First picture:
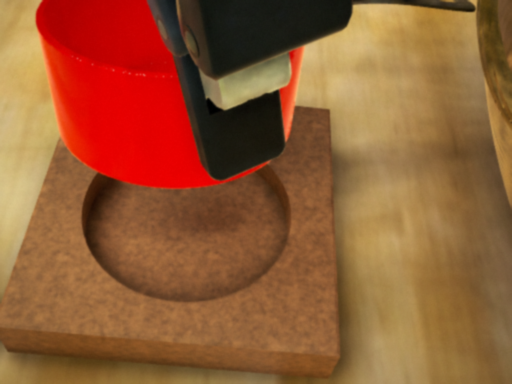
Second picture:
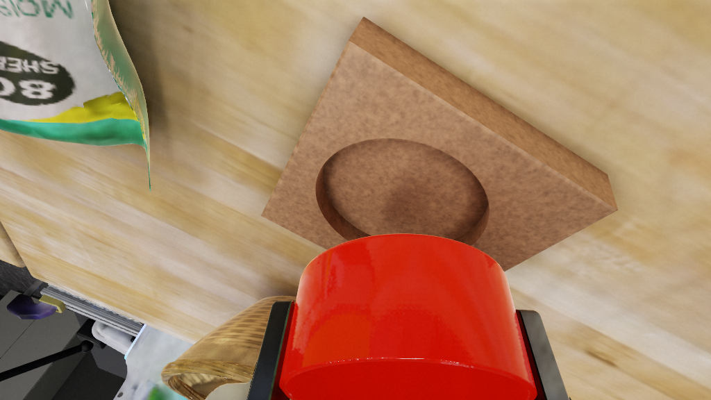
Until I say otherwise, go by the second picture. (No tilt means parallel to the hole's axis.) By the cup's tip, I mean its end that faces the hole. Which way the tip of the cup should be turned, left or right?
It should be turned to the right.

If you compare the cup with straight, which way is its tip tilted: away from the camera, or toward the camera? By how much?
Toward the camera, 3 degrees

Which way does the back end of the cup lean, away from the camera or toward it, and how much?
Away from the camera, 3 degrees.

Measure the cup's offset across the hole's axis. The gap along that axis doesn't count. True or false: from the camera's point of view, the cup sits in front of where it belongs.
True

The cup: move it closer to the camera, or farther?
Farther

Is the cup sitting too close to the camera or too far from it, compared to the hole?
Too close

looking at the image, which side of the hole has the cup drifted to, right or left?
right

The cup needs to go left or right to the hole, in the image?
Left
